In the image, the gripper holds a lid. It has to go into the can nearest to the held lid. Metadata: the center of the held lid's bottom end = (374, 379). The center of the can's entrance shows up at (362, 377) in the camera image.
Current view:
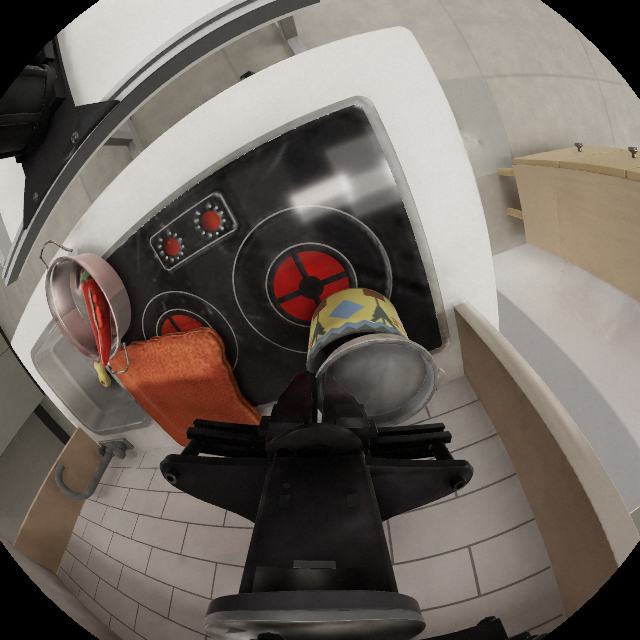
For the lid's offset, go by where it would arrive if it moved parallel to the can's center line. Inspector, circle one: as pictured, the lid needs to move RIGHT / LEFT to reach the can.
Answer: Left
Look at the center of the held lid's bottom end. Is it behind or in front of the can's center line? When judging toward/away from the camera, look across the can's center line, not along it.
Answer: in front
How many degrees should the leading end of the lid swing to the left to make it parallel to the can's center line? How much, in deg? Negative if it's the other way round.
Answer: -0.9
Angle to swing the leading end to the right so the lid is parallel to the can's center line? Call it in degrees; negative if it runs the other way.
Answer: 0.9
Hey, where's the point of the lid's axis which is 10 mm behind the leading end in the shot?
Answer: (377, 392)
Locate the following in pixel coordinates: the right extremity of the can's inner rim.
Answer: (414, 367)
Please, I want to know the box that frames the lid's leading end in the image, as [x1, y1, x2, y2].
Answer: [319, 333, 427, 414]
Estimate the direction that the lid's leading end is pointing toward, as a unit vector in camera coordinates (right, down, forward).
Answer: [0.01, -0.50, 0.87]
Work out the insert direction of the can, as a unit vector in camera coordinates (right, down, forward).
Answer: [0.03, -0.50, 0.87]
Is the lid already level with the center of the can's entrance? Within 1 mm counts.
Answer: no
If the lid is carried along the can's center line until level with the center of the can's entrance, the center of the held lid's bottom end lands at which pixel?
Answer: (373, 371)
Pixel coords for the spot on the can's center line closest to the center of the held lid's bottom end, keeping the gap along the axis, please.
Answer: (363, 385)
